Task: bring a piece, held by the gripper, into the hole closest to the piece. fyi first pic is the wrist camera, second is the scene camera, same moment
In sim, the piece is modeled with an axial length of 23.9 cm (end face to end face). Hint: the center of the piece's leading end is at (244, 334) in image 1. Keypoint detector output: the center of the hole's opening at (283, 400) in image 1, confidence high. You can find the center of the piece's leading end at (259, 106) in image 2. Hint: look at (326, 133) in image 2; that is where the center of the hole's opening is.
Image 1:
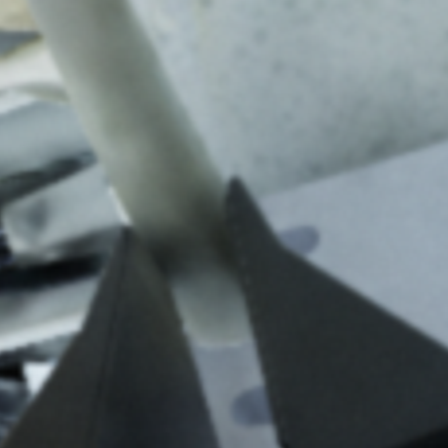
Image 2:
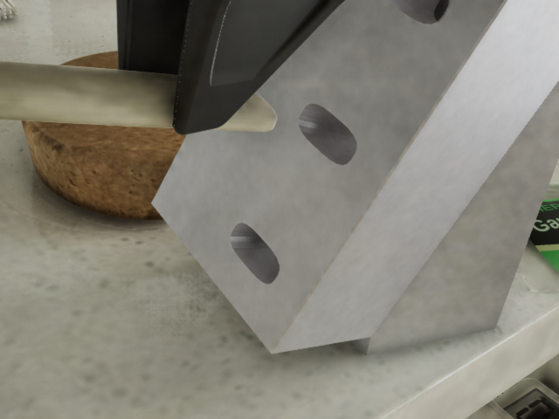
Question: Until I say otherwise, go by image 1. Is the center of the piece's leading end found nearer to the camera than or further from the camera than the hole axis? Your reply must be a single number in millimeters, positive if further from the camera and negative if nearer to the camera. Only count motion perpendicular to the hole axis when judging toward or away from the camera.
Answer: -3

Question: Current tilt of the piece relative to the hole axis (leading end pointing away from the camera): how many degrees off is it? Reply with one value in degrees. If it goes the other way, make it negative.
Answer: -6

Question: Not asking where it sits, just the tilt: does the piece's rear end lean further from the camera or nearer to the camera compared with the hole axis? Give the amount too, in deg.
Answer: 6° further

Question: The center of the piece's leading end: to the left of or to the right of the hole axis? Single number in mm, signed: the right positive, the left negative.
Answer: 0

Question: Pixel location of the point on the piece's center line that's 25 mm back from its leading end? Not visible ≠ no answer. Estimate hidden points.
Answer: (194, 236)

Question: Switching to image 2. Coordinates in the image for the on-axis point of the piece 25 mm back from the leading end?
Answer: (173, 100)

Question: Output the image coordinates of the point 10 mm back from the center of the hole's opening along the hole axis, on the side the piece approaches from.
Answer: (303, 128)

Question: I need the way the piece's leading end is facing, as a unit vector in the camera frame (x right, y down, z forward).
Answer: [0.71, -0.05, 0.70]

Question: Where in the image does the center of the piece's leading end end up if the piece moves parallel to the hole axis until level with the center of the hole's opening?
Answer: (328, 121)

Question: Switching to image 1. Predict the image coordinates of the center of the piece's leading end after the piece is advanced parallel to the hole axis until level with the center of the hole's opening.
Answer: (291, 410)

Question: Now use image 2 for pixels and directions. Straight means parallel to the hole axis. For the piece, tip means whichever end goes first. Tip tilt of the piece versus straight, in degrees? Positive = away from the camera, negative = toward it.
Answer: -3°
